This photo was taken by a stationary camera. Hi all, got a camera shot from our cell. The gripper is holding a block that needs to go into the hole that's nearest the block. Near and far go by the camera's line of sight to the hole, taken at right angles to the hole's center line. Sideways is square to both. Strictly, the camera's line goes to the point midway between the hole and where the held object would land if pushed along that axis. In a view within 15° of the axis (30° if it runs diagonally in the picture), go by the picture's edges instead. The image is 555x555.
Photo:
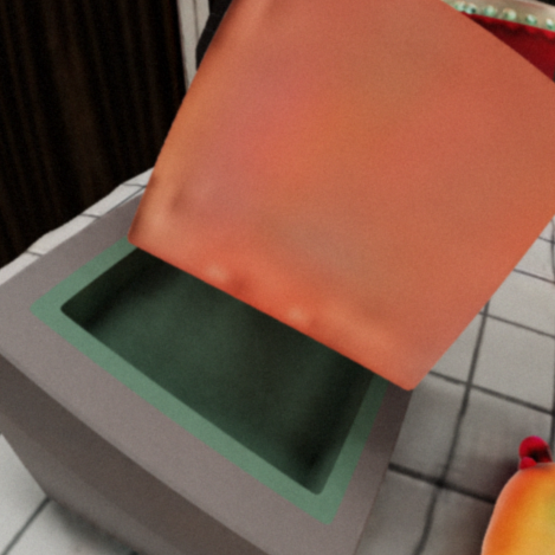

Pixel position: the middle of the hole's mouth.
(256, 314)
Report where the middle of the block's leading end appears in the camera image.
(291, 259)
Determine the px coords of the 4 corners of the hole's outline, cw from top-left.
(57, 308), (214, 193), (395, 321), (319, 499)
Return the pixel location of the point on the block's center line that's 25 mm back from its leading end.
(339, 180)
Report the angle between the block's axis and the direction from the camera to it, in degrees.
68.7
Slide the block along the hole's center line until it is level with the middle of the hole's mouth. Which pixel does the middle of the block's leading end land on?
(275, 284)
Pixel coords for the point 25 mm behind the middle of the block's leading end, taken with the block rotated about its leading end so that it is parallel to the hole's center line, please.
(338, 188)
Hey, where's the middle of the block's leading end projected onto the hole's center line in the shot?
(272, 288)
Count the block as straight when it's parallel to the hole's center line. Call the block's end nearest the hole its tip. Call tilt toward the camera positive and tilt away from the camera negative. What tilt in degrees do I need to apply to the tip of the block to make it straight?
-13.7°
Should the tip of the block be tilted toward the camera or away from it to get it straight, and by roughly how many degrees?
Away from the camera, 13.7°
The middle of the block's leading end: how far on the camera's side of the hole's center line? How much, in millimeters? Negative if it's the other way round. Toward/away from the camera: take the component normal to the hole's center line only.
-14.7
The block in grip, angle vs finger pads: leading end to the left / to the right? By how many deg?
0.0°
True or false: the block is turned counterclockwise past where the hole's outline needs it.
True
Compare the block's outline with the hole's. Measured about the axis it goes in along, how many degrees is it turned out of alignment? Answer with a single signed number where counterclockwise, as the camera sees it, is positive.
+10.7 degrees
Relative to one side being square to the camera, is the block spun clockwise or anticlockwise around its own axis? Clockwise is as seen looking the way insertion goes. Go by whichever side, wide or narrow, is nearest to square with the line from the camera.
Anticlockwise
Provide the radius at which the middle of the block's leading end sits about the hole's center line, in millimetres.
14.7
